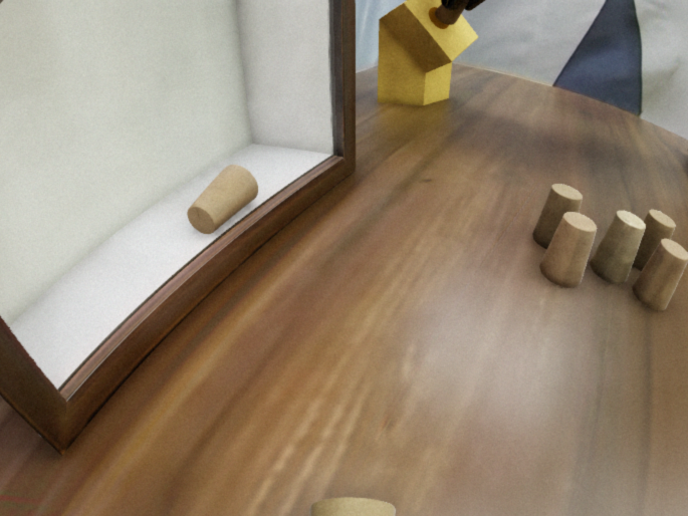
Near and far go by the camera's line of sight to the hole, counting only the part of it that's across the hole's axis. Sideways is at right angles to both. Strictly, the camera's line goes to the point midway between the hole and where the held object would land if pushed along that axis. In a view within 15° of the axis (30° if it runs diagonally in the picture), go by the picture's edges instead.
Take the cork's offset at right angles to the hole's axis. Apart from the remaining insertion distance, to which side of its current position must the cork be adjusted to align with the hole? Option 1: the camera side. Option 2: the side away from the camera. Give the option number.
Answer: 1
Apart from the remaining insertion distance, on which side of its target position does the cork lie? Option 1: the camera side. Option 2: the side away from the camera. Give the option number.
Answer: 2
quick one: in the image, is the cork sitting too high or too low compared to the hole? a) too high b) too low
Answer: b
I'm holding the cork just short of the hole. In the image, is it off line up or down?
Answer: down
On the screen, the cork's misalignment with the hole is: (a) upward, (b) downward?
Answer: (b) downward
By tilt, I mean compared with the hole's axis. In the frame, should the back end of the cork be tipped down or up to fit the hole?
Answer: down
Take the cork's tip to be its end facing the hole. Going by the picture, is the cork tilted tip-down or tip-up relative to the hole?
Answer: tip-down
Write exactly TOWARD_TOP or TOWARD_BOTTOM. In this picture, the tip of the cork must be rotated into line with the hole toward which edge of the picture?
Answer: TOWARD_TOP
